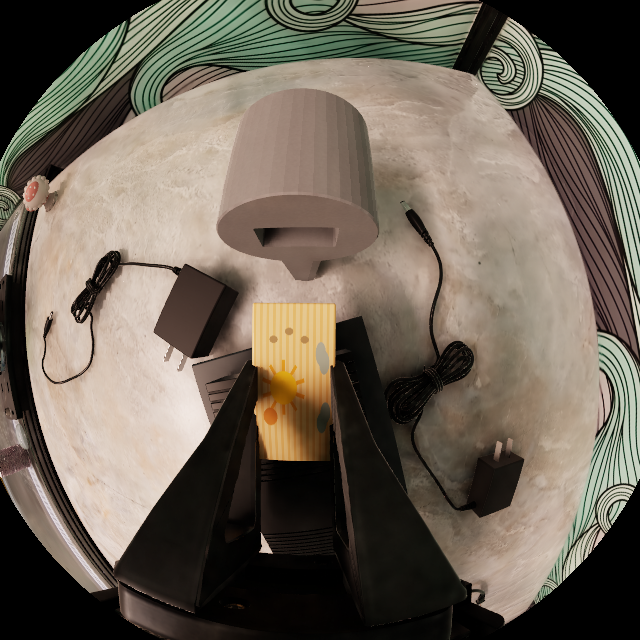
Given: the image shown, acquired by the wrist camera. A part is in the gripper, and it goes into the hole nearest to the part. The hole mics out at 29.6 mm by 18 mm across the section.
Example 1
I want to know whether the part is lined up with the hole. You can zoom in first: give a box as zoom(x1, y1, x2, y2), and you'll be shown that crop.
zoom(130, 120, 520, 510)
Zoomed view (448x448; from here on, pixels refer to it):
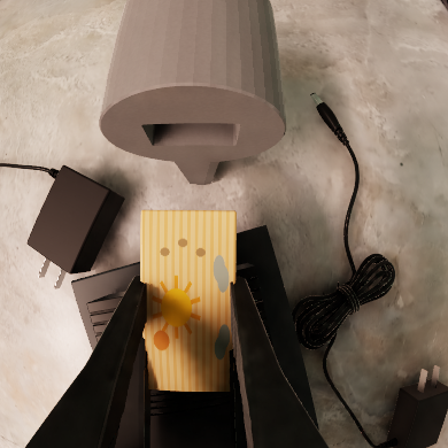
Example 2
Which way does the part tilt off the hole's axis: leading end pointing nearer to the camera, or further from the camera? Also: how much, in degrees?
Nearer, 3 degrees
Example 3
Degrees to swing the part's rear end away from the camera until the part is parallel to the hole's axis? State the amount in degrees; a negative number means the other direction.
-3
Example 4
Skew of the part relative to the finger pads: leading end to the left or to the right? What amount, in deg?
0 degrees
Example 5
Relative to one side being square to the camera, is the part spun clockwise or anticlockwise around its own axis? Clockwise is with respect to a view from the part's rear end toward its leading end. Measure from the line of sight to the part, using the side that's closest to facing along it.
Anticlockwise
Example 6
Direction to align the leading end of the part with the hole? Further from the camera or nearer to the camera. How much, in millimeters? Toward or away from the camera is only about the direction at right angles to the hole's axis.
Nearer, 4.6 mm
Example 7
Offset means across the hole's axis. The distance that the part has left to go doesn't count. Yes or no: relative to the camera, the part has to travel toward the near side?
Yes
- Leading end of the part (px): (190, 212)
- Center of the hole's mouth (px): (192, 135)
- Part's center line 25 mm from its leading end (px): (189, 289)
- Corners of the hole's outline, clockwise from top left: (141, 124), (241, 123), (235, 145), (152, 146)
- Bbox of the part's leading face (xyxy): [140, 209, 237, 214]
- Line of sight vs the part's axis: 85 degrees
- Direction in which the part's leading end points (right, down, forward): [0.01, -1.00, 0.02]
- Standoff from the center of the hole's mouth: 24.5 mm
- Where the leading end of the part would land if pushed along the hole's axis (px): (191, 140)
